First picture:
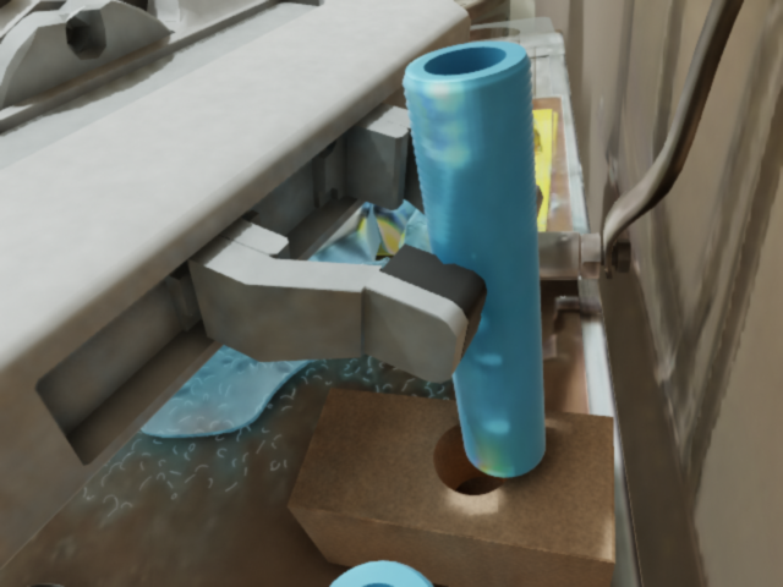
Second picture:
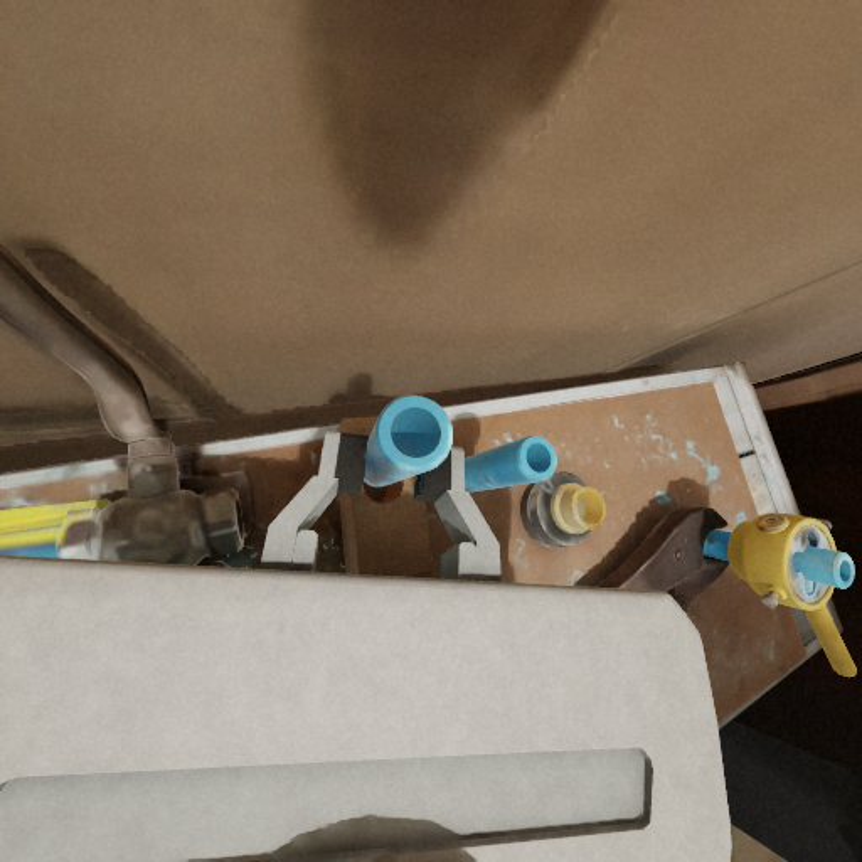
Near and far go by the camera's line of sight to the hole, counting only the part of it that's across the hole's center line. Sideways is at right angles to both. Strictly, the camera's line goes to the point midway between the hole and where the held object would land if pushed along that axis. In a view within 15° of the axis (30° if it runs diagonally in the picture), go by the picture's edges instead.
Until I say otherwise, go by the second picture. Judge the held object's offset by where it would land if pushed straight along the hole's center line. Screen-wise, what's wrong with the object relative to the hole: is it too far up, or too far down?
It's too far up on the screen.
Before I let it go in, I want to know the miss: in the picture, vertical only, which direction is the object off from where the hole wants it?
Up
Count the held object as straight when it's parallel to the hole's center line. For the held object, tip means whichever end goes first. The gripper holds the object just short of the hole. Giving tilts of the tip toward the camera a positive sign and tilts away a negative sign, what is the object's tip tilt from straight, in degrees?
-8°
